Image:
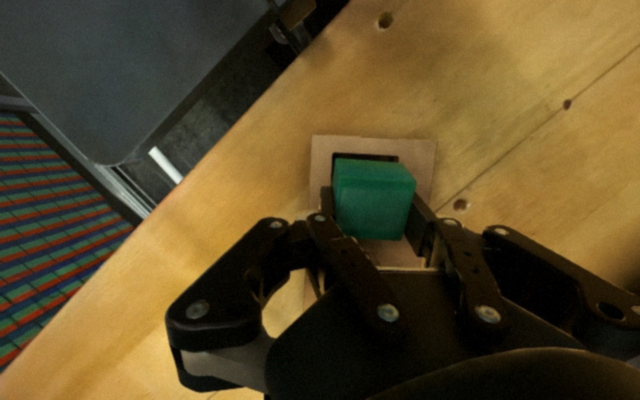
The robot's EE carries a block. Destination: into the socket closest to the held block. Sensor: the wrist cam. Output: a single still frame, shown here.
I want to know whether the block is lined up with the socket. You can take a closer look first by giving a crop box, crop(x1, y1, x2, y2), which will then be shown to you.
crop(300, 90, 440, 230)
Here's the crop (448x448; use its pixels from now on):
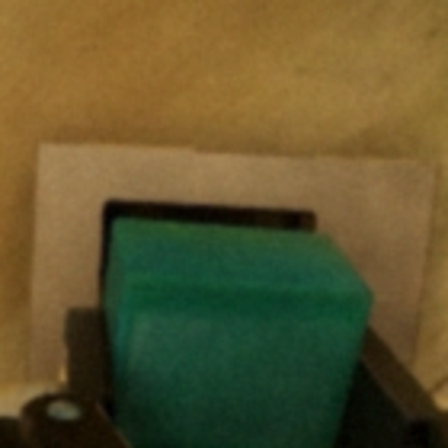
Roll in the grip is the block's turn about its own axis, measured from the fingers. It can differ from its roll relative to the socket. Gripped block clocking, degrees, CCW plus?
-2°
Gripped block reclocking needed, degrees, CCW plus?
+2°
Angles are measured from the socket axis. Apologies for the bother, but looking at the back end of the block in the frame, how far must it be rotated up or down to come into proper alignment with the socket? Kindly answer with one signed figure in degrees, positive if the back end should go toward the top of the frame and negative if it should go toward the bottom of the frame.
+16°
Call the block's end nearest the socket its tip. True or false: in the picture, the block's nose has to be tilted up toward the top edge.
False
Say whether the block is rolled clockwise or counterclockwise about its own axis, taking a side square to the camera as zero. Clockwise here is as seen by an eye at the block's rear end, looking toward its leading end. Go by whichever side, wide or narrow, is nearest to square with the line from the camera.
Clockwise
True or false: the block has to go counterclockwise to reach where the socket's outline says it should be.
True.
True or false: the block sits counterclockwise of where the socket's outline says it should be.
False.
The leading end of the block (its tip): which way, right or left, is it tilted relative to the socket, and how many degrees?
Left, 5°
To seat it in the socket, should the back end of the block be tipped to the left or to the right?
left
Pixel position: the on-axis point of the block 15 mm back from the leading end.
(220, 354)
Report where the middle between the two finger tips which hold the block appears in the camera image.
(207, 356)
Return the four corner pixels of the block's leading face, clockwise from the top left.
(112, 214), (331, 231), (289, 406), (91, 394)
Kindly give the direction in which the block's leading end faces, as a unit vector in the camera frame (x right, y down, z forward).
[-0.03, -0.47, 0.88]
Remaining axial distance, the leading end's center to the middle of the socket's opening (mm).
Can't tell exactly from nearly end-on: probably 0 to 19 mm. A look from the side would help.
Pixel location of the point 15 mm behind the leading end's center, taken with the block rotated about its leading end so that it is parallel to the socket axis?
(213, 331)
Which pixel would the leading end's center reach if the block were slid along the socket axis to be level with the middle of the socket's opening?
(201, 307)
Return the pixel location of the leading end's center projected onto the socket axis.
(205, 313)
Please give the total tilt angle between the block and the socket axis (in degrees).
17
